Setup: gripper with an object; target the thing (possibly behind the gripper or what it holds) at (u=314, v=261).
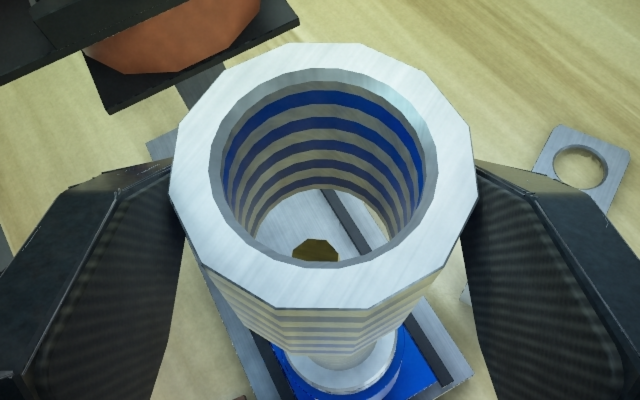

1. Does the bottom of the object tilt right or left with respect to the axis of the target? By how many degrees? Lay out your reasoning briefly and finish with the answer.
Bottom at (322, 252)
30 mm back along its center line: (322, 197)
If it were straight, that would be at (304, 194)
The difference has a component of 16.0 px right
At about 5.62 px/mm, that's 16.0 / 5.62 = 2.8 mm
Its top leans asin(2.8 / 30) = 5° that way, so its bottom points left
=> Left, 5°

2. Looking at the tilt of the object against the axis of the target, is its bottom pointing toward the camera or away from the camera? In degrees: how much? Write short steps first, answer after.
Bottom at (322, 252)
30 mm back along its center line: (322, 197)
If it were straight, that would be at (304, 194)
The difference has a component of 8.4 px toward the camera
At about 4.99 px/mm, that's 8.4 / 4.99 = 1.7 mm
Its top leans asin(1.7 / 30) = 3° that way, so its bottom points away from the camera
=> Away, 3°

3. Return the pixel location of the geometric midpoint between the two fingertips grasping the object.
(322, 168)

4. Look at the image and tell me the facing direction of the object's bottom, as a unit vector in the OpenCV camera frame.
[0.00, 0.42, 0.91]

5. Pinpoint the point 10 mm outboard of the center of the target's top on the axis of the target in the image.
(308, 246)

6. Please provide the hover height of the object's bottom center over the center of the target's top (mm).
4.5 mm

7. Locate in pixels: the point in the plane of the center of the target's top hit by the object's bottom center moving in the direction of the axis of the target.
(324, 259)

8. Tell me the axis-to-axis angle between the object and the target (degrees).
6°
